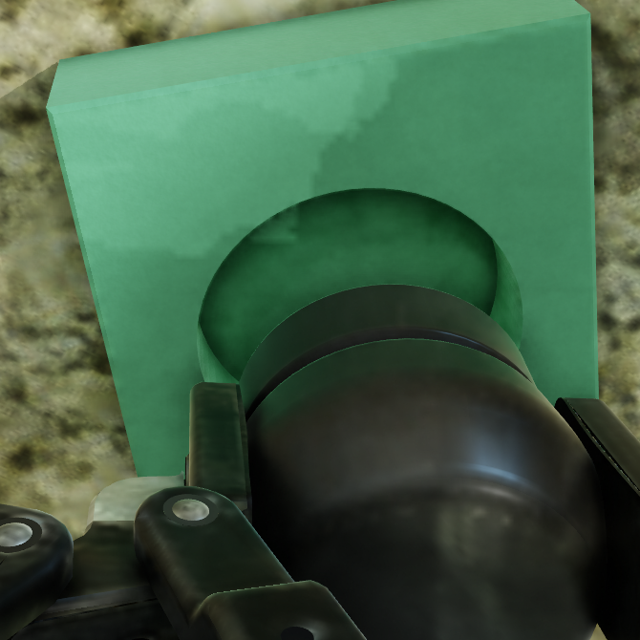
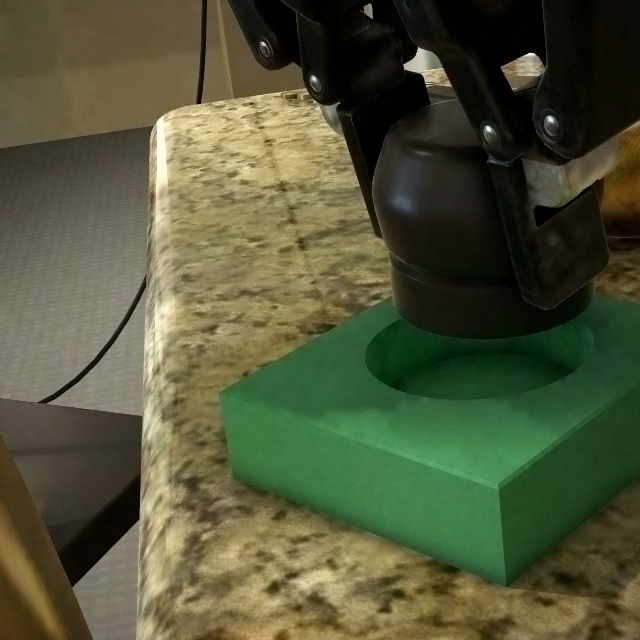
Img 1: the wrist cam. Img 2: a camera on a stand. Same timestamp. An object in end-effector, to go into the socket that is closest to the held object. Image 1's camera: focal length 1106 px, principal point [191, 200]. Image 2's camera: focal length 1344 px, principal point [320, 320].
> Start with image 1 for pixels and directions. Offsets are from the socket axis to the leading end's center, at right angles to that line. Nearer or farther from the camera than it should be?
farther
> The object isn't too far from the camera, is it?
Yes, it is.
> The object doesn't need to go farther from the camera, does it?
No, it doesn't.
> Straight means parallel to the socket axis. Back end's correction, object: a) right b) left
a
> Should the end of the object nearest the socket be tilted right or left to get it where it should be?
left
